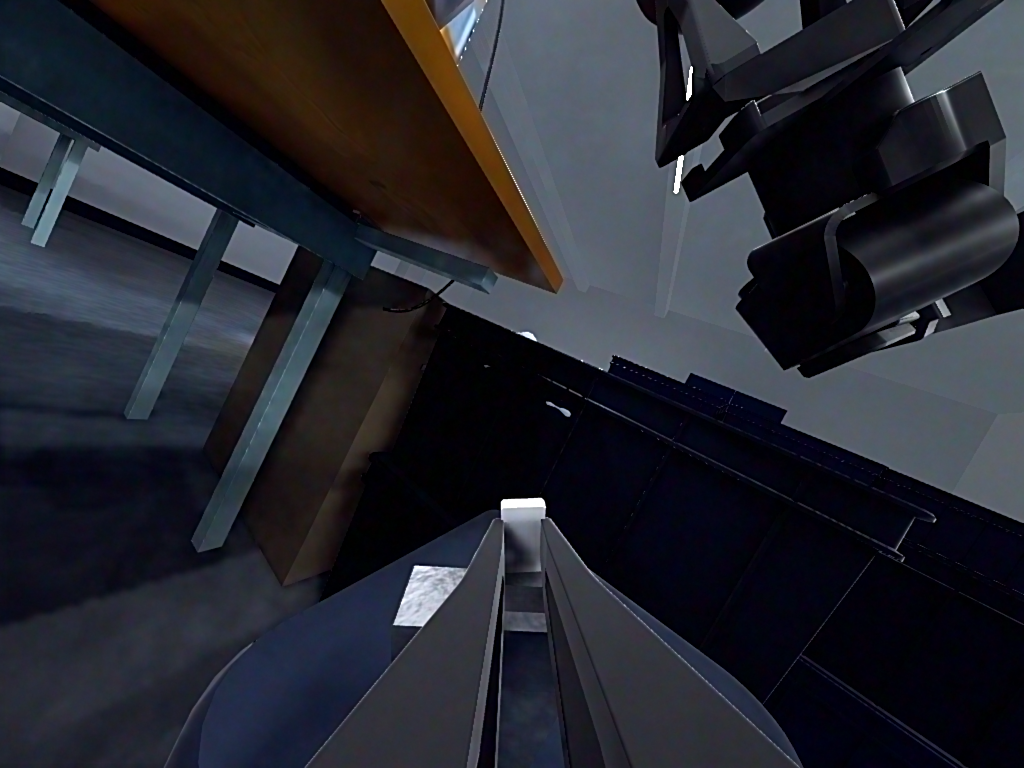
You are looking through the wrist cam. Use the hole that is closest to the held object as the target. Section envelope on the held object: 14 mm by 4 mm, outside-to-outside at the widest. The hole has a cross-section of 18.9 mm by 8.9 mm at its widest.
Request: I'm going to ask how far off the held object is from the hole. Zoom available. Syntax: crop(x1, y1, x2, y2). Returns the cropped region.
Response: crop(400, 450, 610, 660)
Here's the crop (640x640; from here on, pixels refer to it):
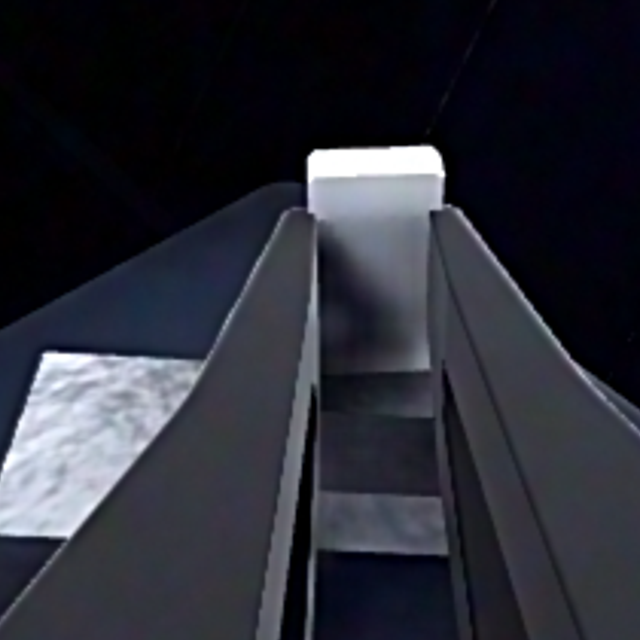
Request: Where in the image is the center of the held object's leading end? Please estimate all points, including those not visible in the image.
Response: [375, 356]
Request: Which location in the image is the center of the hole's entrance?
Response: [373, 452]
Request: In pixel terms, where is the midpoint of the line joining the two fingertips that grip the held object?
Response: [371, 252]
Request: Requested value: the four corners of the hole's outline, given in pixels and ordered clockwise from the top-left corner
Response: [285, 410], [456, 418], [468, 498], [281, 489]
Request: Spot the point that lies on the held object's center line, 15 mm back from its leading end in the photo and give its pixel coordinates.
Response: [374, 255]
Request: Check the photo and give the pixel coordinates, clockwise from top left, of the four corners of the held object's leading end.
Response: [314, 343], [433, 337], [438, 369], [314, 375]
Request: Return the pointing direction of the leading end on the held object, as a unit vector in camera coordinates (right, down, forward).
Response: [0.02, 0.94, 0.34]
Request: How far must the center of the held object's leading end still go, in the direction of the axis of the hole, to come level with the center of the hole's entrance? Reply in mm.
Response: 2.6 mm
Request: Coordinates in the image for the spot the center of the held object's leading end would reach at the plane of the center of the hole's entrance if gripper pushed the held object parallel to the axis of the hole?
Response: [373, 374]
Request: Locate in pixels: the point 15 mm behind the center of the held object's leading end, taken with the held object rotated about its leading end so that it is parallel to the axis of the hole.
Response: [387, 245]
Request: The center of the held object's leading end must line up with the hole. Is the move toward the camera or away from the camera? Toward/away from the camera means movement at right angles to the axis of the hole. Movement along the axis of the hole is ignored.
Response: Toward
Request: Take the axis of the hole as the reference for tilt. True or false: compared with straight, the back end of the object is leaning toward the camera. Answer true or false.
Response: true
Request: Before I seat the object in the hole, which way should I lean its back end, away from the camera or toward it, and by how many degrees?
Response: Away from the camera, by 6 degrees.
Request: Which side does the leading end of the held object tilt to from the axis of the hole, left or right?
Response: Right
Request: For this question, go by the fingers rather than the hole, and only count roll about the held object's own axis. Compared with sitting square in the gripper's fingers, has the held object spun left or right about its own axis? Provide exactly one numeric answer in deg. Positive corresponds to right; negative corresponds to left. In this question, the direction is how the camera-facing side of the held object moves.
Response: 1
